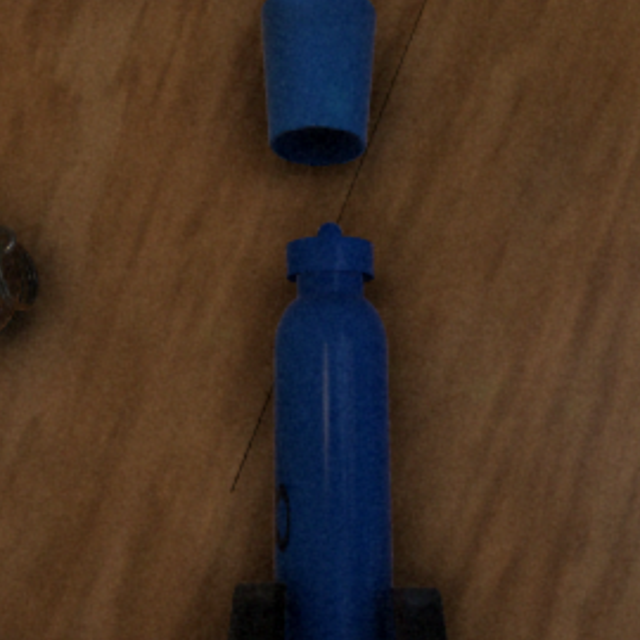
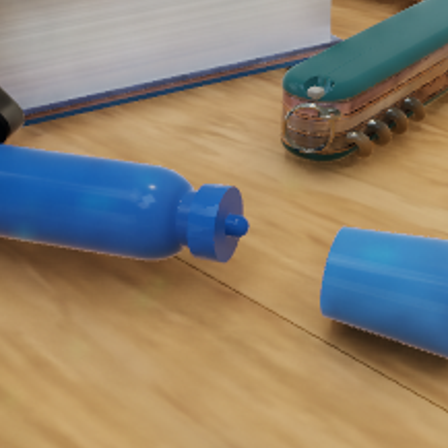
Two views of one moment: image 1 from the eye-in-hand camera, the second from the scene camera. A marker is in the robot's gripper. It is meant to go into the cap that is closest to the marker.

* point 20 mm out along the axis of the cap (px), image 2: [222, 246]
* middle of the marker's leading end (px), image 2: [248, 227]
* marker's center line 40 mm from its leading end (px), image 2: [46, 197]
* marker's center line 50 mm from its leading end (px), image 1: [333, 560]
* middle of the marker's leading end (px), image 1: [329, 222]

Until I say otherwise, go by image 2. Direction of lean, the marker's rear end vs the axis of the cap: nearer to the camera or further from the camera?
further
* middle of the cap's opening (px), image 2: [333, 271]
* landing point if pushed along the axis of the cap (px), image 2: [331, 245]
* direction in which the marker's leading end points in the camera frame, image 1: [-0.01, -1.00, -0.01]
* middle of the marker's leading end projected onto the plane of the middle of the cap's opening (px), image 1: [330, 128]
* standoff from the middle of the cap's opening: 14.1 mm
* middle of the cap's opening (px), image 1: [317, 147]

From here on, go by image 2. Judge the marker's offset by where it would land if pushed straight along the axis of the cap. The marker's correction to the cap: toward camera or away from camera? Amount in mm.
Away from camera, 5.7 mm.

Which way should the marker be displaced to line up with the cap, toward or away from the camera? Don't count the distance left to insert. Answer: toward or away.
away

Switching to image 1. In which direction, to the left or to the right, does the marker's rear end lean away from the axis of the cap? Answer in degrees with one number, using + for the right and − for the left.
1
